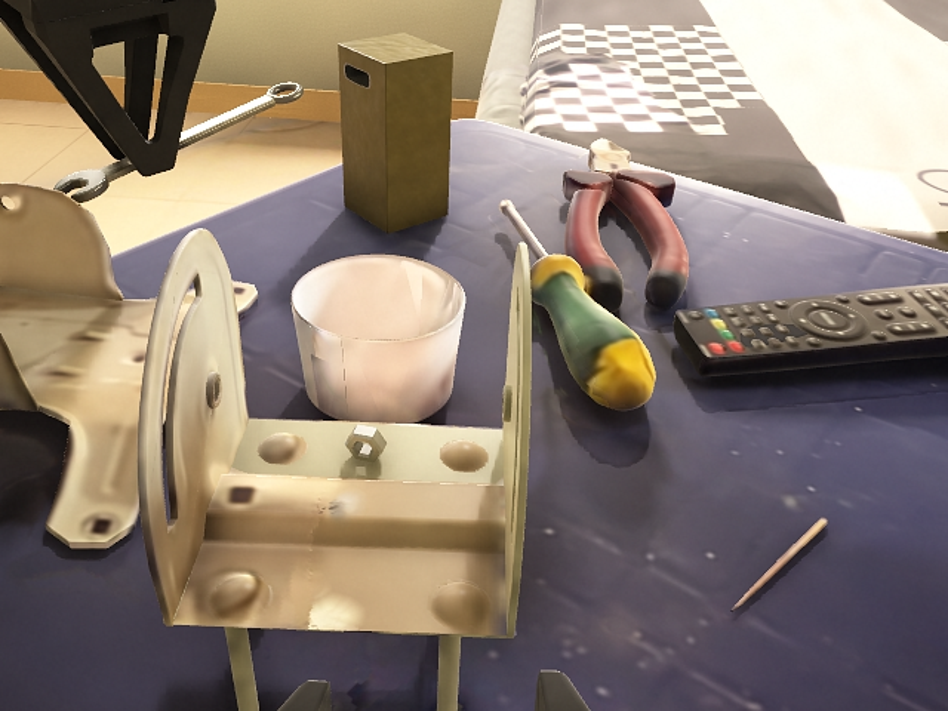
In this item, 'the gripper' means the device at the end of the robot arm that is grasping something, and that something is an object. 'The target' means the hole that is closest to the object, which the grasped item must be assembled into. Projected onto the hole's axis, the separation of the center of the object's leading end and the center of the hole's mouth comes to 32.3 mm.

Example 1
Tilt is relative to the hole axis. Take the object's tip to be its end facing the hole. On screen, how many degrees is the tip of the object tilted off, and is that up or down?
12°, up
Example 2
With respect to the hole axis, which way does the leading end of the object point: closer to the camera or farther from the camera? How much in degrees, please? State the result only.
2° closer
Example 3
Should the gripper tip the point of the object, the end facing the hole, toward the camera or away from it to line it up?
Away from it
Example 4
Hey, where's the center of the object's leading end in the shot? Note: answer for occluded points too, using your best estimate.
(300, 86)
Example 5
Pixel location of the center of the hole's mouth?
(357, 76)
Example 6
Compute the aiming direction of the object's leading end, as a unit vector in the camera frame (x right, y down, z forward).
[0.73, -0.51, 0.45]
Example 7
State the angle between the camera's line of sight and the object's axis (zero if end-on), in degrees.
64
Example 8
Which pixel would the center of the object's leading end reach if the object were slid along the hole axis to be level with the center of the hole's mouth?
(357, 75)
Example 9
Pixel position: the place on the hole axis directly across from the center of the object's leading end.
(300, 86)
